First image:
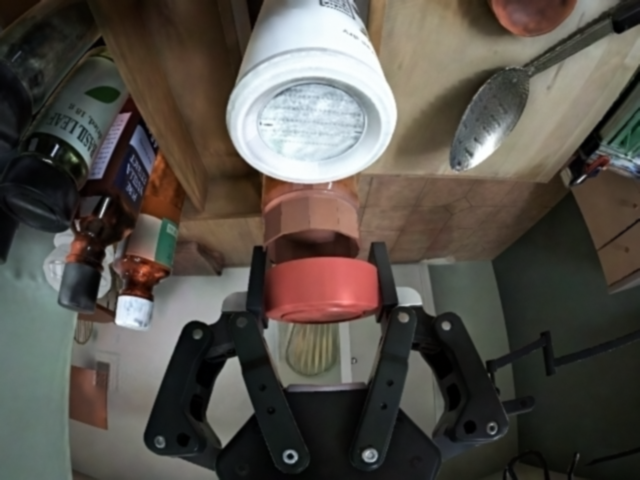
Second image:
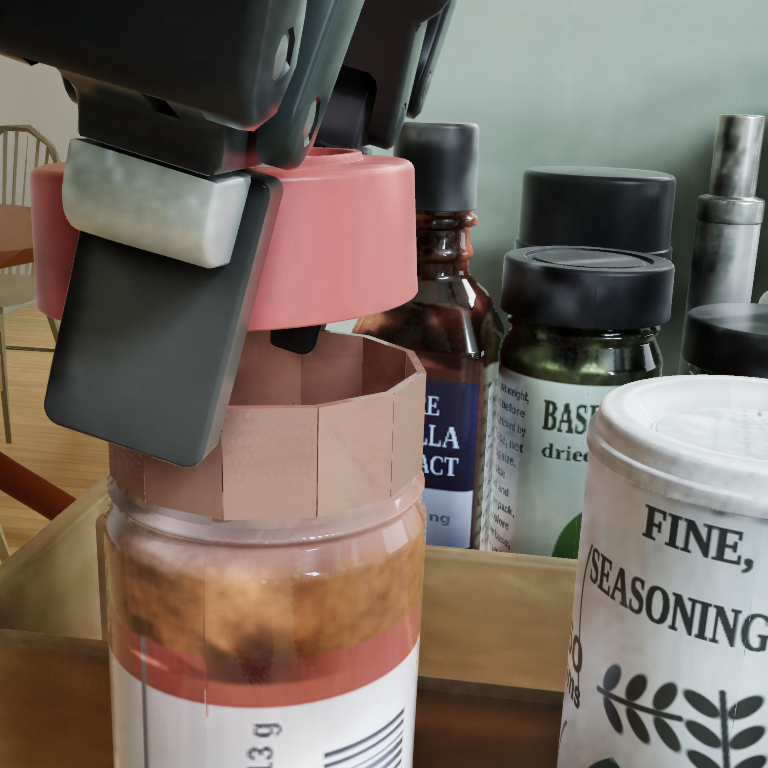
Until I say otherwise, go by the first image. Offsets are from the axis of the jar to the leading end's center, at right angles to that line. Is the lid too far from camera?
Yes
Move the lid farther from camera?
No
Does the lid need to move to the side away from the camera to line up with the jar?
No
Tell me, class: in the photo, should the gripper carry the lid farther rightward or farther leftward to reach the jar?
It should carry it farther leftward.
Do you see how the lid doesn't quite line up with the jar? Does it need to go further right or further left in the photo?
It needs to go further left.
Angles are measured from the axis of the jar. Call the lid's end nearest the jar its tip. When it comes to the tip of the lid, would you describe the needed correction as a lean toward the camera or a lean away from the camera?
Away
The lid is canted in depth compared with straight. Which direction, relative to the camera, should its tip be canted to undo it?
Away from the camera
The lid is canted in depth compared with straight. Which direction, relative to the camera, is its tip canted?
Toward the camera
